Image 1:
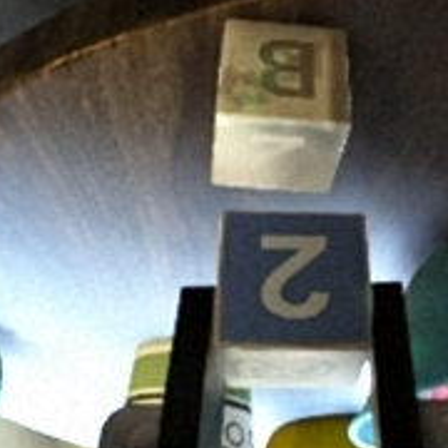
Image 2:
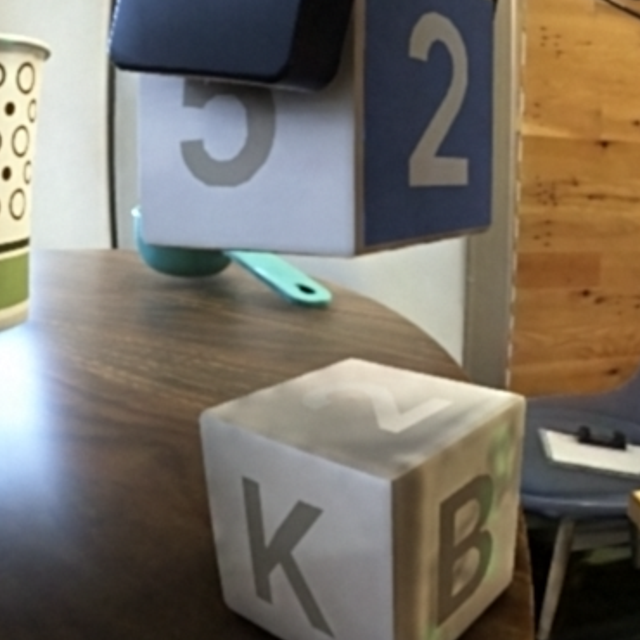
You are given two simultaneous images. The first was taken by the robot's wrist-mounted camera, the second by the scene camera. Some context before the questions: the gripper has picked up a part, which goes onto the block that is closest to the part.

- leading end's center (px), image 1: (291, 242)
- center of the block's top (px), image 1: (277, 157)
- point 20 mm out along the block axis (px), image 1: (276, 234)
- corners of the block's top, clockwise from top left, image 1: (215, 113), (352, 124), (329, 194), (210, 186)
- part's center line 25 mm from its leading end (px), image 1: (292, 350)
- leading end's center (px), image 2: (322, 237)
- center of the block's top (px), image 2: (366, 402)
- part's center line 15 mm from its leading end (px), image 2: (321, 105)
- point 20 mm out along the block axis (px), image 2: (365, 237)
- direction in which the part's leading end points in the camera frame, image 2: [-0.01, 0.97, 0.24]
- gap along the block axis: 20.1 mm
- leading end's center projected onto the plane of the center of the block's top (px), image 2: (325, 405)
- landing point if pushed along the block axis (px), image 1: (291, 166)
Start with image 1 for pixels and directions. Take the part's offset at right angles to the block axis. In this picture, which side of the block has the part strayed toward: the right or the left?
It has strayed toward the right.
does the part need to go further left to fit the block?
yes
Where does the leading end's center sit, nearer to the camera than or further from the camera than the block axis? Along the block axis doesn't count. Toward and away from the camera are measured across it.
further
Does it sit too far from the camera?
Yes.
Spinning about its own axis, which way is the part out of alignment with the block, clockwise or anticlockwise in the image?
It's out anticlockwise.
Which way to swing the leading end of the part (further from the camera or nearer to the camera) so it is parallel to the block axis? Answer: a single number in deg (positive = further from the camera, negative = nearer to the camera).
+1
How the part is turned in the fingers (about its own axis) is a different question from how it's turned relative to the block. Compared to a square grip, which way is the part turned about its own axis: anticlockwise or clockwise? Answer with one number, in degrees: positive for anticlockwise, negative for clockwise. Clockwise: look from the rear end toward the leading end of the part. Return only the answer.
-7
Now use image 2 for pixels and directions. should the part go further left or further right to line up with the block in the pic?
further right
